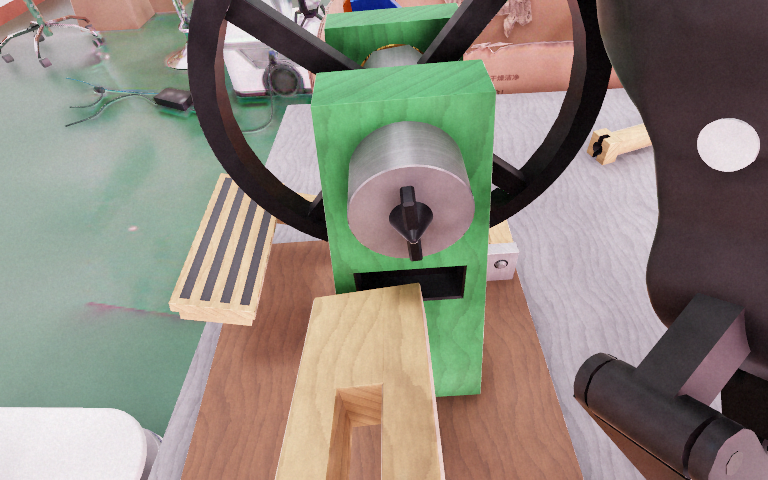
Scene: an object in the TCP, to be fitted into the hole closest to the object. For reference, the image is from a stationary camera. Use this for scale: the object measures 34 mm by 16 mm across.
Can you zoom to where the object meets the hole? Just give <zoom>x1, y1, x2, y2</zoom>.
<zoom>220, 170, 530, 480</zoom>
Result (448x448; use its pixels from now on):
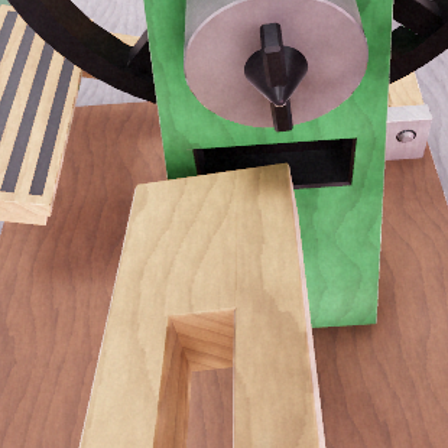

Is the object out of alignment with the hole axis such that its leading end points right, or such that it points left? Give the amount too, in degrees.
Right, 1°

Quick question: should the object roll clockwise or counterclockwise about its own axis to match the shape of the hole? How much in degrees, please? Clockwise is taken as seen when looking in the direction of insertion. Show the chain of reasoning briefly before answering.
Across its leading end, its midline runs from (144, 209) to (293, 188)
Matched to the hole, that would run from (143, 202) to (294, 194)
So it's rolled about 7° counterclockwise
=> Clockwise, 7°

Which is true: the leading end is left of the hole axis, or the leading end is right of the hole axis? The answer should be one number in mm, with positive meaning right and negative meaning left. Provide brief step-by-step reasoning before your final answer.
Leading end at (218, 198), hole at (276, 168)
Gap along the axis ≈ 6.3 mm
Pushed straight in, it lands at (217, 175)
Its miss has a component of 58.9 px left
Scale that way ≈ 4.34 px/mm
Offset = 58.9 / 4.34 = 13.6 mm
=> -13.6

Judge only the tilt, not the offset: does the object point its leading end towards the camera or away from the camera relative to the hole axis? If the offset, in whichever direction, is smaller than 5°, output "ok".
Away
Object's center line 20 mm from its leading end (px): (215, 268)
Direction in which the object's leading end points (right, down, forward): [0.00, -0.54, 0.84]
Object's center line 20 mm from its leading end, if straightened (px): (219, 282)
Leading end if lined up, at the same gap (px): (278, 191)
